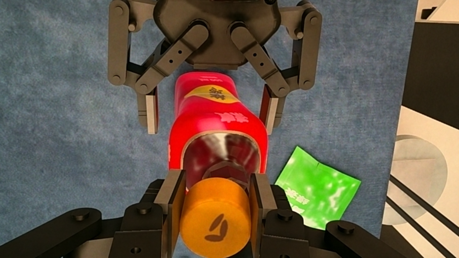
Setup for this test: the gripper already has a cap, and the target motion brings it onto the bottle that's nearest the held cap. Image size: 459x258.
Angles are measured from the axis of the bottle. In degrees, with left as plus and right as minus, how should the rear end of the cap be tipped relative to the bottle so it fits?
-7°
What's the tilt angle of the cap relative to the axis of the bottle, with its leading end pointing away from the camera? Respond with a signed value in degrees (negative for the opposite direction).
0
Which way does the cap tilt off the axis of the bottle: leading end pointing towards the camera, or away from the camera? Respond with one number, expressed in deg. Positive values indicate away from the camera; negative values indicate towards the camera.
0
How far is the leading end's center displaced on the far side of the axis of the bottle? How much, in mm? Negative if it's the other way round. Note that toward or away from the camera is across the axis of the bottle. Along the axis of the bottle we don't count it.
-5.7
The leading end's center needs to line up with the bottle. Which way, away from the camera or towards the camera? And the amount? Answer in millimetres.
5.7 mm away
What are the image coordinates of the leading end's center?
(216, 206)
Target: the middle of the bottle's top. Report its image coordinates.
(229, 200)
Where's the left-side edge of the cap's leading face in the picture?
(184, 211)
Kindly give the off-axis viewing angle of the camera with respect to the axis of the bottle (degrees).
31
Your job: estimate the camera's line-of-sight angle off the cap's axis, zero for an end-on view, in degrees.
32
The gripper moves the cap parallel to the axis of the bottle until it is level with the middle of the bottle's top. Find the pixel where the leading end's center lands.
(214, 193)
